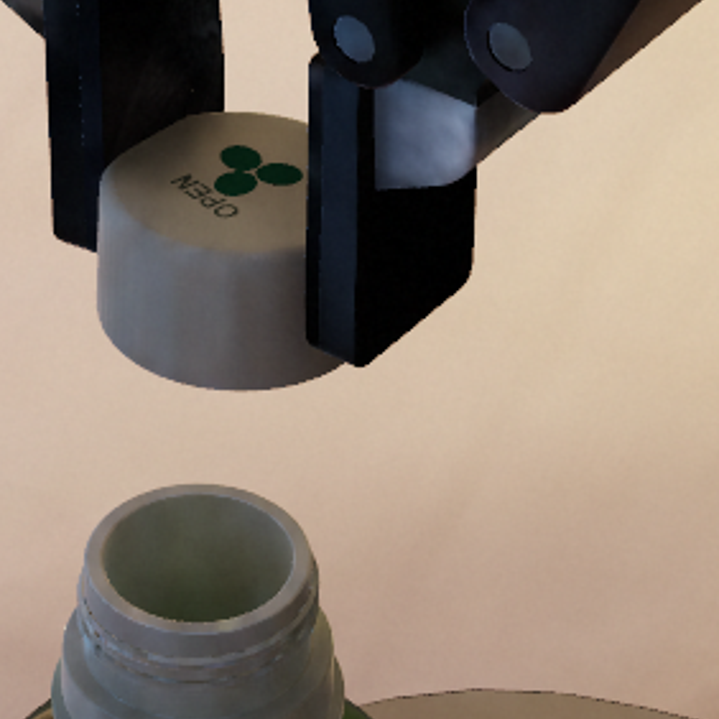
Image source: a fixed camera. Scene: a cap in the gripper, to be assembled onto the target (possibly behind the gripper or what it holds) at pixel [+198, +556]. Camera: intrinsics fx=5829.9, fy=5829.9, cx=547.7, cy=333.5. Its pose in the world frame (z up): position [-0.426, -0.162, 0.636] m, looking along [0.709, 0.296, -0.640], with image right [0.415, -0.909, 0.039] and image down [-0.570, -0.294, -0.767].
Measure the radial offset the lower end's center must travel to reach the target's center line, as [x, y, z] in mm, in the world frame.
[-9.1, -0.1, 0.0]
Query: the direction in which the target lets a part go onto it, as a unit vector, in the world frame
[0.00, 0.00, -1.00]
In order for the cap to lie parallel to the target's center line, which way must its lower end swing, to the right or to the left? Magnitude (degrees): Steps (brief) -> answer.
Lower end at (236, 316)
10 mm back along its center line: (239, 239)
If it were straight, that would be at (237, 244)
The difference has a component of 1.9 px to the right
At about 9.44 px/mm, that's 1.9 / 9.44 = 0.2 mm
Its tail end leans asin(0.2 / 10) = 1° that way, so its lower end points to the left
Answer: 1° right
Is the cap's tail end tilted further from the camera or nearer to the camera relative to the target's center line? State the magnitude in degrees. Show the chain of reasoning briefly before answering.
If it were straight, the cap would be seen about 50° from end-on
It's seen about 56° from end-on
Its tail end leans 56 - 50 = 6° further from the camera, so its lower end points nearer to the camera
Answer: 6° further
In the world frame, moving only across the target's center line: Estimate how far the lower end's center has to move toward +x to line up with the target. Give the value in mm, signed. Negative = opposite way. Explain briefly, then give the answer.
Move to the right ≈ -4.1 mm, along [0.45, -0.89, 0.00]
Move further from the camera ≈ -8.2 mm, along [0.89, 0.45, 0.00]
x: -4.1 × 0.45 + -8.2 × 0.89 = -9.1 mm
Answer: -9.1
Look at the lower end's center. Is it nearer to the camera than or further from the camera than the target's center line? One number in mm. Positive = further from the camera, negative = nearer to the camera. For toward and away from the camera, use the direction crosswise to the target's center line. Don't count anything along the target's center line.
8.2
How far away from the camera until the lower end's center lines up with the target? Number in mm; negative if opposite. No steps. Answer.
-8.2
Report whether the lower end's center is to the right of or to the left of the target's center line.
Right
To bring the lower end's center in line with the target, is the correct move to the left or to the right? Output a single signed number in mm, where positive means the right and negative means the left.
-4.1
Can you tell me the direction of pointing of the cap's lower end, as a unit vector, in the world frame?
[-0.09, -0.02, -1.00]
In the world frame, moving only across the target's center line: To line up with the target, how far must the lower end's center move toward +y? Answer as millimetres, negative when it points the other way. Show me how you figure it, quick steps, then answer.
Move to the right ≈ -4.1 mm, along [0.45, -0.89, 0.00]
Move further from the camera ≈ -8.2 mm, along [0.89, 0.45, 0.00]
y: -4.1 × -0.89 + -8.2 × 0.45 = 0.0 mm
Answer: 0.0
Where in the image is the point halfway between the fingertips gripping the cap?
(261, 262)
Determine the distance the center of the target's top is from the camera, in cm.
63.7 cm
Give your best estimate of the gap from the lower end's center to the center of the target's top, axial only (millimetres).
27.2
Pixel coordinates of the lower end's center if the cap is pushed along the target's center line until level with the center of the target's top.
(235, 506)
